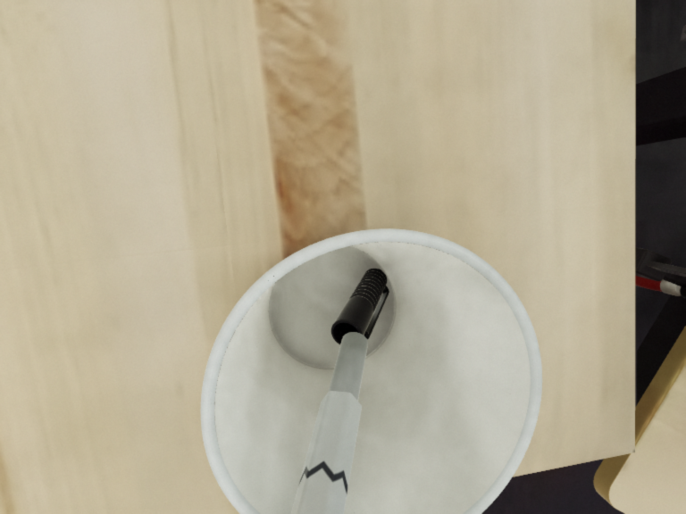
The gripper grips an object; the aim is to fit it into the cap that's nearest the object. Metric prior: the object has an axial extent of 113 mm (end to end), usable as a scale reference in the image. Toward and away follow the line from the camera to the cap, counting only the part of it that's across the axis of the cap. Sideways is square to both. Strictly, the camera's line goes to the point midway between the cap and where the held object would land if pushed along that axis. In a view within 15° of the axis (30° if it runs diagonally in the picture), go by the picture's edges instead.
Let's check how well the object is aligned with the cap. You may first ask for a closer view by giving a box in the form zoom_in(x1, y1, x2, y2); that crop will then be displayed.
zoom_in(270, 240, 430, 400)
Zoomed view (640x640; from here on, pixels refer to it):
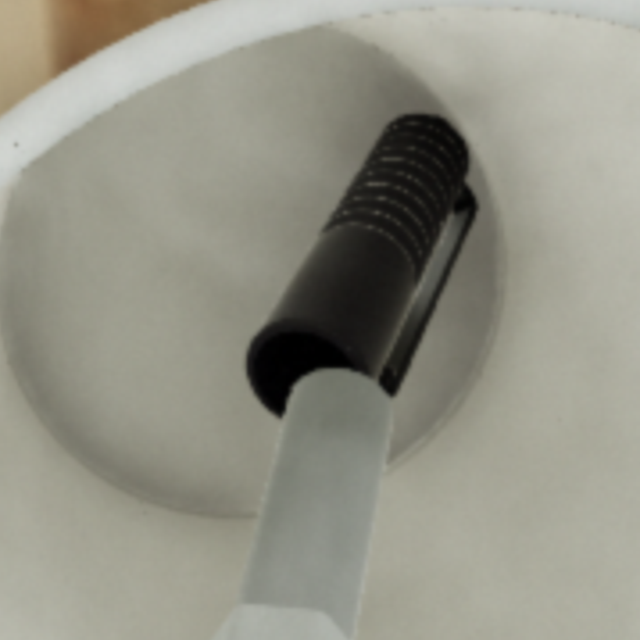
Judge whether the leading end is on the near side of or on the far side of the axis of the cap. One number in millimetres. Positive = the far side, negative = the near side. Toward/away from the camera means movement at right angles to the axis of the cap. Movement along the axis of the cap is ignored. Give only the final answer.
-9
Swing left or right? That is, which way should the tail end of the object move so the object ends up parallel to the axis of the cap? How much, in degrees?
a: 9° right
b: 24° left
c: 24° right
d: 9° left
d
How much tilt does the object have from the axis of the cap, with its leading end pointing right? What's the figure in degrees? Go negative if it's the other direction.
-9
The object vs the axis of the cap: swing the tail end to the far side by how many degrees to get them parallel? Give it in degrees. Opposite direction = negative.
0
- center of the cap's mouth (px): (306,377)
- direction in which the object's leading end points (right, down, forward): [0.17, -0.48, 0.86]
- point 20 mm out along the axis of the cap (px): (233,515)
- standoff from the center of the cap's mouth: 13 mm
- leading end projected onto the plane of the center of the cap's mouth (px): (380,328)
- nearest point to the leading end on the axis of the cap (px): (262,460)
